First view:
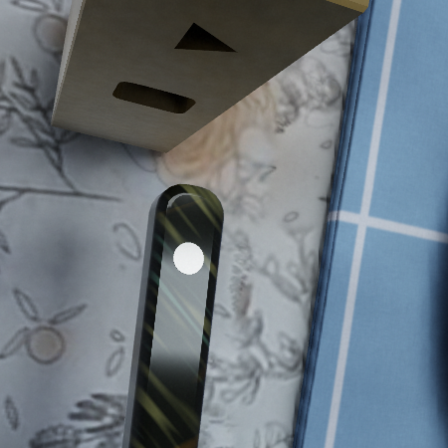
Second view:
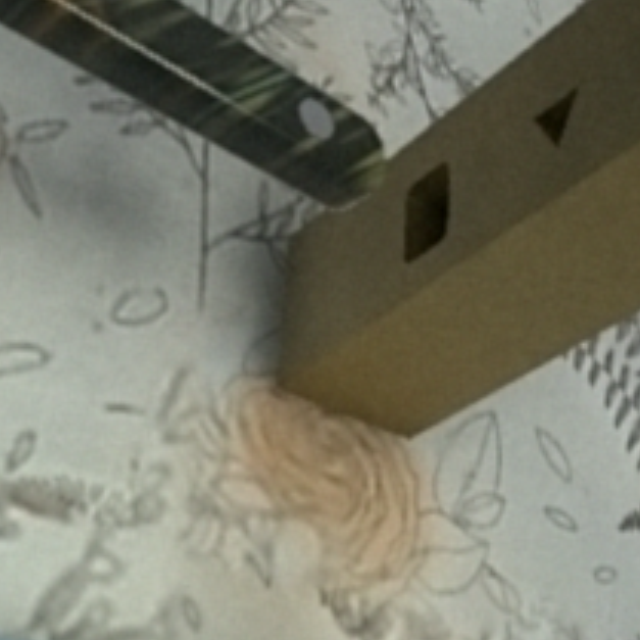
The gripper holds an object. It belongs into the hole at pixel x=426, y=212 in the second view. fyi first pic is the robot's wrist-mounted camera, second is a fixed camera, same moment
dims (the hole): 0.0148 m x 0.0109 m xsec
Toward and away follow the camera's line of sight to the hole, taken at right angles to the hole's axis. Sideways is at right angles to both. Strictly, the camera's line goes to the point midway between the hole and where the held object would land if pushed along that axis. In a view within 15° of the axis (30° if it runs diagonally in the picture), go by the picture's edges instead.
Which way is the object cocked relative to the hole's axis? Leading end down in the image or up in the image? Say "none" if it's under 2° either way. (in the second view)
Down

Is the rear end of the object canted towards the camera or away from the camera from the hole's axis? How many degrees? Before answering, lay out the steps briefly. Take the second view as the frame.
If it were straight, the object would be seen about 63° from end-on
It's seen about 58° from end-on
Its rear end leans 63 - 58 = 5° towards the camera, so its leading end points away from the camera
Answer: 5° towards

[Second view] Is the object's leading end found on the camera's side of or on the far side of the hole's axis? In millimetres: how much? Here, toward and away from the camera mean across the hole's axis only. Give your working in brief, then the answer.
The second view: leading end at x=369, y=177, hole at x=426, y=212
The first view: leading end at x=189, y=188, hole at x=153, y=98
Let g be the gap along the axis, d the offset away from the second view's camera, and s the offset downward in the second view
s ≈ -0.7 mm
In the second view it looks 9.1 mm out along the axis: 0.87 g + 0.49 d = 9.1
In the first view it looks 8.8 mm across the axis (right is positive): -0.81 d + 0.58 s = 8.8
Solving: g = 16.9 mm, d = -11.4 mm
Answer: 11.4 mm to the camera's side

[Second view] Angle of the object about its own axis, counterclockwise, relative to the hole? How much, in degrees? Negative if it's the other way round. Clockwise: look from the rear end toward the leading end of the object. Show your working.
Across its leading end, its midline runs from x=368, y=205 to x=370, y=149
Matched to the hole, that would run from x=369, y=205 to x=370, y=149
So it's rolled about 1° clockwise
Answer: -1
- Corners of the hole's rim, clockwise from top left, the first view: x=120, y=79, x=199, y=100, x=182, y=115, x=110, y=96
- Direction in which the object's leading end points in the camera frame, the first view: [0.11, -0.99, 0.09]
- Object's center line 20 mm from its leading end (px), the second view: x=252, y=107
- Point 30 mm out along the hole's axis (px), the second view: x=257, y=124
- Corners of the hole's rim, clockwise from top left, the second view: x=405, y=189, x=450, y=156, x=448, y=236, x=403, y=268
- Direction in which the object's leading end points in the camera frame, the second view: [0.67, 0.29, 0.68]
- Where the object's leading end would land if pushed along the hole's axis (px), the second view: x=463, y=226
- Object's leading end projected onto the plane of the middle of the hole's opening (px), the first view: x=204, y=95

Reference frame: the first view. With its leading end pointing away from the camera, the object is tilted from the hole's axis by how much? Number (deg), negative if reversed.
5
